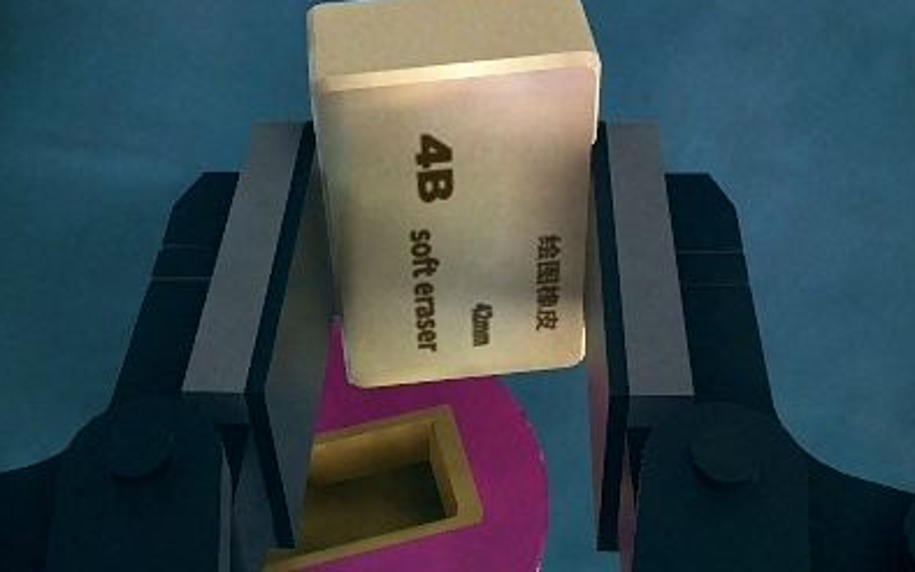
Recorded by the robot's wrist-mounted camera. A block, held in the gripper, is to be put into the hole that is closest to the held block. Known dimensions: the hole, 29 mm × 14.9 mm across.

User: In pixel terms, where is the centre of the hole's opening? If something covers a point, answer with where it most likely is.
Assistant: (341, 490)
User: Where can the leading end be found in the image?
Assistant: (462, 341)
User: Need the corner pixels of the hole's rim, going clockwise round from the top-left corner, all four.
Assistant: (224, 466), (431, 418), (460, 515), (243, 570)
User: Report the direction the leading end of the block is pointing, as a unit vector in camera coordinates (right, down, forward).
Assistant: [0.03, 0.74, 0.67]
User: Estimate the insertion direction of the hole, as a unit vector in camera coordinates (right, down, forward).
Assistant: [-0.05, 0.61, 0.79]
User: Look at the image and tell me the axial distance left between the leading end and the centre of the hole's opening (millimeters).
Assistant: 33 mm
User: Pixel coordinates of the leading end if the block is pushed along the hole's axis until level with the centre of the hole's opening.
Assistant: (452, 466)
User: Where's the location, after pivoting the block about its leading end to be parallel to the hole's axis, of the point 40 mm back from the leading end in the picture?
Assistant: (480, 112)
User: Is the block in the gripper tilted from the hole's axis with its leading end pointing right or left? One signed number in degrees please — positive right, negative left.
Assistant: +4.4
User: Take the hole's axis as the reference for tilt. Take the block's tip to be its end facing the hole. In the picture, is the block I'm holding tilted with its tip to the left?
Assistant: No
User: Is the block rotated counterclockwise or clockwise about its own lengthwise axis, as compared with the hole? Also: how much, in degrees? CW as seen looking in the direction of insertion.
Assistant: clockwise, 9.2°
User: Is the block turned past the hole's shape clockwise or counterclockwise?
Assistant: clockwise
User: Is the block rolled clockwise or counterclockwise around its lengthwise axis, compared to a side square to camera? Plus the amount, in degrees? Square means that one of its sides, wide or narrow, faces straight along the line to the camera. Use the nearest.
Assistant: counterclockwise, 4.1°
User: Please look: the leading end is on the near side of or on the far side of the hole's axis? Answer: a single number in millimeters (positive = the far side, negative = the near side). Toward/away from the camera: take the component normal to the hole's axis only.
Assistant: +3
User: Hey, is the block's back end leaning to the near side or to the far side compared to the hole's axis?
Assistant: far side
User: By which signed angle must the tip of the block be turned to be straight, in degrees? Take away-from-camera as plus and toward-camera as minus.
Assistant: +10.3°
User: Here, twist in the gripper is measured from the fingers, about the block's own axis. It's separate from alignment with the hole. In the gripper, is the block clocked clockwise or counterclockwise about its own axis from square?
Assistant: counterclockwise
